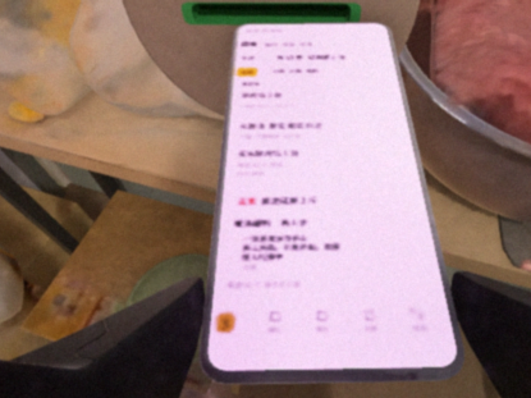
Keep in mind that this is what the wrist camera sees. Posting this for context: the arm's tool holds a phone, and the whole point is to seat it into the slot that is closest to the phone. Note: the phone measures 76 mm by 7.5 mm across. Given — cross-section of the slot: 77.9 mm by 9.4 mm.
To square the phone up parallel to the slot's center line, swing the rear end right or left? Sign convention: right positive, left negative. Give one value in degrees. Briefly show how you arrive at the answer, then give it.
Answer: Leading end at (312,28)
50 mm back along its center line: (316,98)
If it were straight, that would be at (314,95)
The difference has a component of 2.3 px right
At about 2.35 px/mm, that's 2.3 / 2.35 = 1.0 mm
Its rear end leans asin(1.0 / 50) = 1° that way, so its leading end points left
Answer: -1
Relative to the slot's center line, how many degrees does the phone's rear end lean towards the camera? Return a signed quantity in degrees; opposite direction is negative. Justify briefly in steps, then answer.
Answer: If it were straight, the phone would be seen about 29° from end-on
It's seen about 31° from end-on
Its rear end leans 31 - 29 = 2° farther from the camera, so its leading end points closer to the camera
Answer: -2
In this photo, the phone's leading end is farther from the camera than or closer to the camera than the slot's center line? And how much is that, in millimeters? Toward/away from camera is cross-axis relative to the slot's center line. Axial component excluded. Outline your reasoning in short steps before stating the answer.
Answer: Leading end at (312,28), slot at (271,14)
Gap along the axis ≈ 6.3 mm
Pushed straight in, it lands at (312,21)
Its miss has a component of 5.7 px farther from the camera
Scale that way ≈ 2.11 px/mm
Offset = 5.7 / 2.11 = 2.7 mm
Answer: 2.7 mm farther
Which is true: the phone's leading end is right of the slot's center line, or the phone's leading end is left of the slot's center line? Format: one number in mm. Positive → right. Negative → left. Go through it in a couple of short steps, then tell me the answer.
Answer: Leading end at (312,28), slot at (271,14)
Gap along the axis ≈ 6.3 mm
Pushed straight in, it lands at (312,21)
Its miss has a component of 40.5 px right
Scale that way ≈ 2.01 px/mm
Offset = 40.5 / 2.01 = 20.1 mm
Answer: 20.1
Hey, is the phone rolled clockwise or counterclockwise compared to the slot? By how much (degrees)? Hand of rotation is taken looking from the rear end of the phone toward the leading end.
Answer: 0 degrees
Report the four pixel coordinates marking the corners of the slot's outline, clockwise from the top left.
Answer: (190,3), (351,4), (349,24), (194,23)
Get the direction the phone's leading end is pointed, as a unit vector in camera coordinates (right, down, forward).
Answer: [-0.02, -0.89, 0.46]
